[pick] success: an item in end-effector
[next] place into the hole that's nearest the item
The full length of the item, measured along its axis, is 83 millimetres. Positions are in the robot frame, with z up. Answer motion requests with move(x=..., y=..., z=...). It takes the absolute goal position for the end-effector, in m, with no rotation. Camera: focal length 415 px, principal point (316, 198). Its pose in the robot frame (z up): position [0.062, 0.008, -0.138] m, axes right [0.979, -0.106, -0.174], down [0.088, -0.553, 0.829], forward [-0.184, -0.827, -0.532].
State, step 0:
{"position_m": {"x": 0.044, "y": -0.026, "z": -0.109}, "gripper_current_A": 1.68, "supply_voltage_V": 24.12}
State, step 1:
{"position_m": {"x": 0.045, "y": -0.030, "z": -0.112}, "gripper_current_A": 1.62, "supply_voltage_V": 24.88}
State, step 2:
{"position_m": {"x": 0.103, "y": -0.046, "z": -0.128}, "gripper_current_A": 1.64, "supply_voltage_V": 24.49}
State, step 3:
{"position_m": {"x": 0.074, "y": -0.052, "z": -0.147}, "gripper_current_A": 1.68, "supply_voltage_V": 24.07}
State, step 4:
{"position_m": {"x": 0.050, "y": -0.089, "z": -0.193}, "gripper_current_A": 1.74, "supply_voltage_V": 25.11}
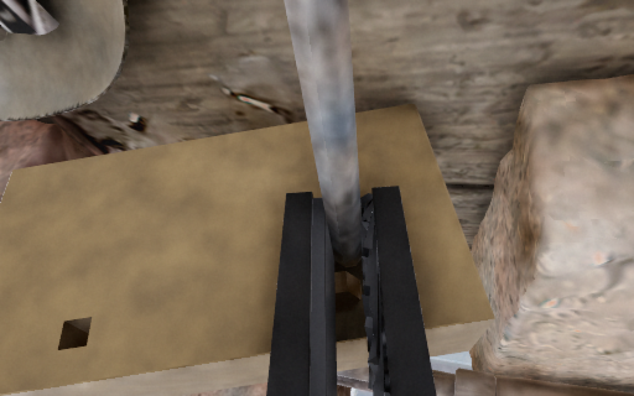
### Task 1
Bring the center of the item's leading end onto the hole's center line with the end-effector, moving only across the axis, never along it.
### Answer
move(x=0.049, y=-0.089, z=-0.183)
